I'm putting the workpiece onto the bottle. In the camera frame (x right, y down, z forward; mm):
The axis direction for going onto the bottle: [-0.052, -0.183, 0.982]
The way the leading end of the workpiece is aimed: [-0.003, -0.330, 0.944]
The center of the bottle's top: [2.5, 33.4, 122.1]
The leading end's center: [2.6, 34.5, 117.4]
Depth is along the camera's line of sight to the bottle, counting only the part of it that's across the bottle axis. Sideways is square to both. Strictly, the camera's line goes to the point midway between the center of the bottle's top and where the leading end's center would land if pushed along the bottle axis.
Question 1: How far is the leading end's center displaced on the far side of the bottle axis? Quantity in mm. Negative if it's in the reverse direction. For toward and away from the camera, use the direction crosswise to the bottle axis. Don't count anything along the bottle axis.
0
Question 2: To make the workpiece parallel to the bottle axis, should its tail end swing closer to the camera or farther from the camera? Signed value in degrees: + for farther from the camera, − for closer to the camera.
-8.2
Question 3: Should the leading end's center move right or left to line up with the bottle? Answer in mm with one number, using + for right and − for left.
0
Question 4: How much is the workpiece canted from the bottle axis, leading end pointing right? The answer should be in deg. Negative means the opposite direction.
4.0
